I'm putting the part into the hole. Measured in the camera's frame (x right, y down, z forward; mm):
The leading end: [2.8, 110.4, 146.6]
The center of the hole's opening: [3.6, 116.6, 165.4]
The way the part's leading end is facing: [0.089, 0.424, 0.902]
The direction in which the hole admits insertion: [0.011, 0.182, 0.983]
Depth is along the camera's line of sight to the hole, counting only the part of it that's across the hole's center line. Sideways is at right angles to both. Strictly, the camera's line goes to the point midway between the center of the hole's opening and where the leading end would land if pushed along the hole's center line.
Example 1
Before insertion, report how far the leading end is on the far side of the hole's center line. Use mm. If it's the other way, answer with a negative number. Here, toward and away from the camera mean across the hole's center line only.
-2.7
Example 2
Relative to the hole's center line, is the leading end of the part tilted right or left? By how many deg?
4.2° right
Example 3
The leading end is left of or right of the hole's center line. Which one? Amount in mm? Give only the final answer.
0.5 mm left
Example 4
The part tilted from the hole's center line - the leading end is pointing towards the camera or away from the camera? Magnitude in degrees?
14.7° away
